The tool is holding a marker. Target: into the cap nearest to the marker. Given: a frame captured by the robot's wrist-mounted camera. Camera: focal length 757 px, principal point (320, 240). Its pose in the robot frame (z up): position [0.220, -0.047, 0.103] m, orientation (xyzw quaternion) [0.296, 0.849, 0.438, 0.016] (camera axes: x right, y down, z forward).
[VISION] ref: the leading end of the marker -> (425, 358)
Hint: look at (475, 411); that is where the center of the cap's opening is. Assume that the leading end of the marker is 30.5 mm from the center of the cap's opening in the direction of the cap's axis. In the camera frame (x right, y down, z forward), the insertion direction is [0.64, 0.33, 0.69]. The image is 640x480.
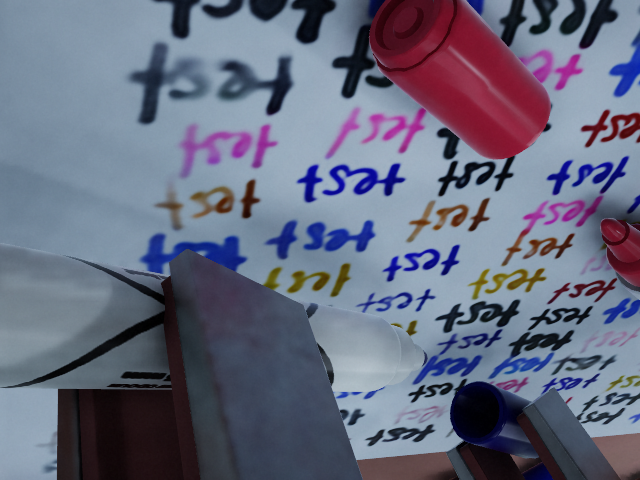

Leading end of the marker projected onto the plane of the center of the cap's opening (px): (488, 384)
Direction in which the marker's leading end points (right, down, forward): [0.55, 0.17, 0.82]
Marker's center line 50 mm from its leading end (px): (304, 346)
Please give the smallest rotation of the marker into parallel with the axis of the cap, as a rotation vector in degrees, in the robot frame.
[12, 2, 2]
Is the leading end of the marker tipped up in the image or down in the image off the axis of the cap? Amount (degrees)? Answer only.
Up, 7 degrees
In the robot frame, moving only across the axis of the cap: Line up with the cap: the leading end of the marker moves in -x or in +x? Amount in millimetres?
+x, 6.2 mm
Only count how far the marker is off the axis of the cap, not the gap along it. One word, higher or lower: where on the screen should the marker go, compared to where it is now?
lower
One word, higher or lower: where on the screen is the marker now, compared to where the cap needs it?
higher
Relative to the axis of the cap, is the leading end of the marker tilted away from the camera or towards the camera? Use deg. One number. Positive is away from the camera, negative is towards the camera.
10
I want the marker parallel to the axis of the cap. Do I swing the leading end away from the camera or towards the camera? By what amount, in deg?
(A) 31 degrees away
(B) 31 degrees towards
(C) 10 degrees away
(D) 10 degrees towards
D
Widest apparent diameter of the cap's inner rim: 53 px
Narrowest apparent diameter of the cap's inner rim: 46 px
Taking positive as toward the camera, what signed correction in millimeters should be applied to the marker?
-0.9 mm
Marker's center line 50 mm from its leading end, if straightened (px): (280, 299)
